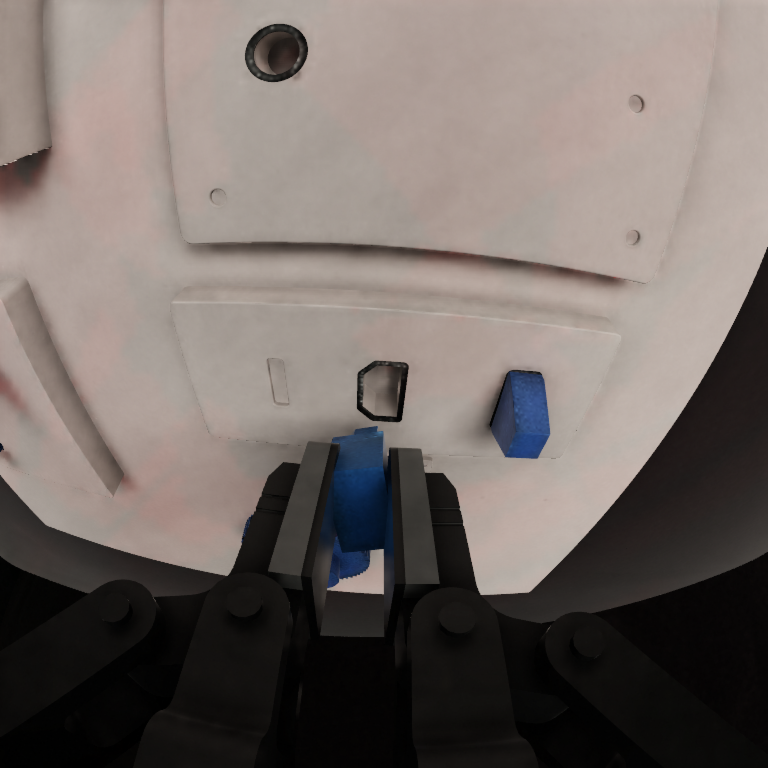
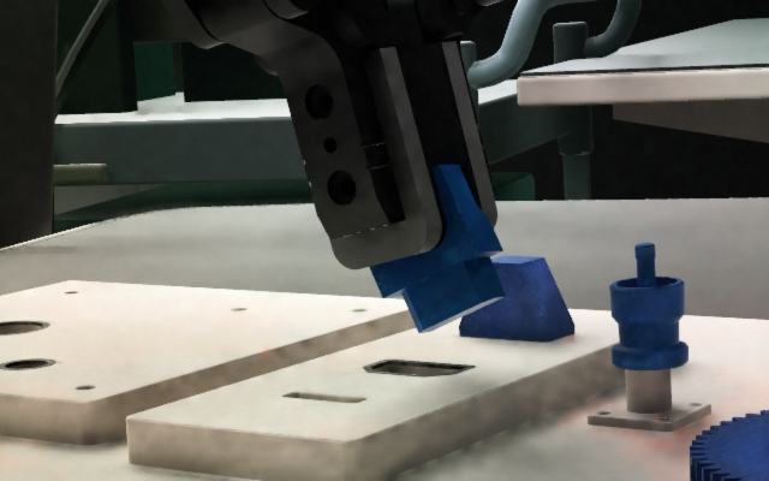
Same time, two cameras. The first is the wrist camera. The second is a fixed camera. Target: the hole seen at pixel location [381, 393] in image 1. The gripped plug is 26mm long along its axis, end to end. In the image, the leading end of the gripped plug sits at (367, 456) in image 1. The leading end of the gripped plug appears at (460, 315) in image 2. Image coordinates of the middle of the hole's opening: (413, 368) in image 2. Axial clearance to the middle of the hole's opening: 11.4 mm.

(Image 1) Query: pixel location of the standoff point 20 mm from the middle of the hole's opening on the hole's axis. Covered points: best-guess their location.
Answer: (377, 451)
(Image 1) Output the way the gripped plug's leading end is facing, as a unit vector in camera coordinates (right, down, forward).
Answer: [0.00, -0.28, 0.96]
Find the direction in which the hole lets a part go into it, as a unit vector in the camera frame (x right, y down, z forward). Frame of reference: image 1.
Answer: [0.04, -0.65, 0.76]
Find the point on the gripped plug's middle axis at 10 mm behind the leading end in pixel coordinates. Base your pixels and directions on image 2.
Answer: (438, 267)
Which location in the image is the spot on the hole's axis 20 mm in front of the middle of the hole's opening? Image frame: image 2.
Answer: (408, 265)
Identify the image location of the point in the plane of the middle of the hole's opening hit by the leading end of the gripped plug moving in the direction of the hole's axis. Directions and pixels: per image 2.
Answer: (463, 375)
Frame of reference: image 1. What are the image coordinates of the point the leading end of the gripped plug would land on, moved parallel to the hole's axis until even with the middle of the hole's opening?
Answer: (369, 425)
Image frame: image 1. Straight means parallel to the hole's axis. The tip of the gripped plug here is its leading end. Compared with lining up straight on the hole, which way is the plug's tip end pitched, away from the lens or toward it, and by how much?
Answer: Away from the lens, 25°
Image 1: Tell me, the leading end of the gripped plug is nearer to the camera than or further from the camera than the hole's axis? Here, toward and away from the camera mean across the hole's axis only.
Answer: further
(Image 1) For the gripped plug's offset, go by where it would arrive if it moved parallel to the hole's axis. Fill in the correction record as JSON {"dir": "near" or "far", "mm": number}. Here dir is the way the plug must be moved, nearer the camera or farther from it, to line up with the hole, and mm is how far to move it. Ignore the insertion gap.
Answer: {"dir": "near", "mm": 12.9}
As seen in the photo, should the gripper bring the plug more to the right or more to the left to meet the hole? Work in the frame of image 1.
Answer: It should bring it more to the right.
